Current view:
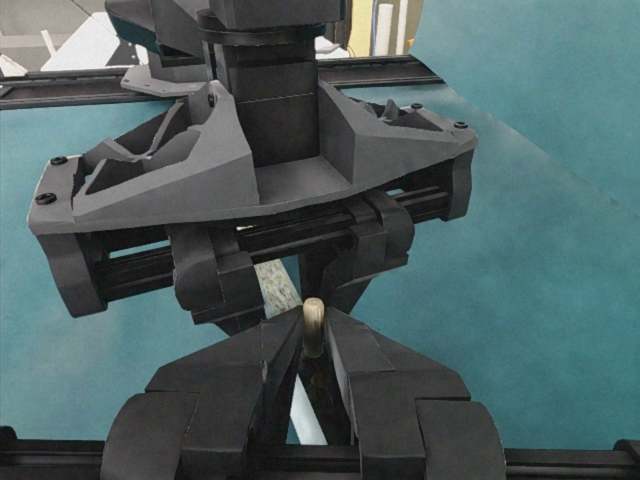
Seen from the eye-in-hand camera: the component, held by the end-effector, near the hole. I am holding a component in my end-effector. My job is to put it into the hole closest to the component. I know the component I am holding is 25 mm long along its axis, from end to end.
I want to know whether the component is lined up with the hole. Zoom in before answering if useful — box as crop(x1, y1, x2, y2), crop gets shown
crop(240, 270, 390, 420)
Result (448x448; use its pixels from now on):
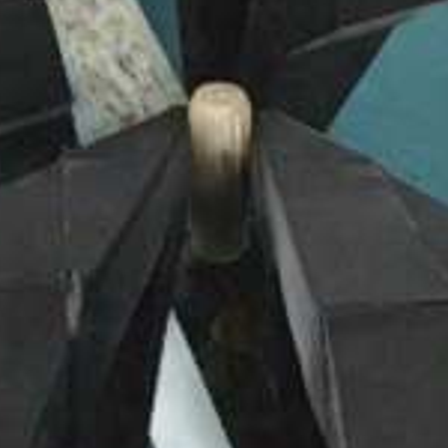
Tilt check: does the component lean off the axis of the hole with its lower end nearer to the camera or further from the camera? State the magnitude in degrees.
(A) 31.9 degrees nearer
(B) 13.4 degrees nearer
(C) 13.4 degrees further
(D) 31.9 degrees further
B
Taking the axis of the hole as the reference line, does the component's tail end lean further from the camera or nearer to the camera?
Further
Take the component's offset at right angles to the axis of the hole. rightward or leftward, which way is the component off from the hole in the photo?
leftward
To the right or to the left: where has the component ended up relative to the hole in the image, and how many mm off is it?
To the left, 3 mm
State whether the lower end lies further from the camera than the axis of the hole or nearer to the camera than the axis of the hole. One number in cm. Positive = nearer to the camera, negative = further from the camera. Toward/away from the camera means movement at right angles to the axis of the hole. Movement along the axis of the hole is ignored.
-1.0
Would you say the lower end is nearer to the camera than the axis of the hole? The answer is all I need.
No
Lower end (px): [219, 249]
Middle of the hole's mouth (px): [242, 325]
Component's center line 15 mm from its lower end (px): [219, 157]
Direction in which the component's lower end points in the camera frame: [-0.01, 0.92, 0.39]
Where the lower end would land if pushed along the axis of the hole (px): [219, 264]
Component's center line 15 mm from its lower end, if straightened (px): [218, 175]
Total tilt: 13.4 degrees
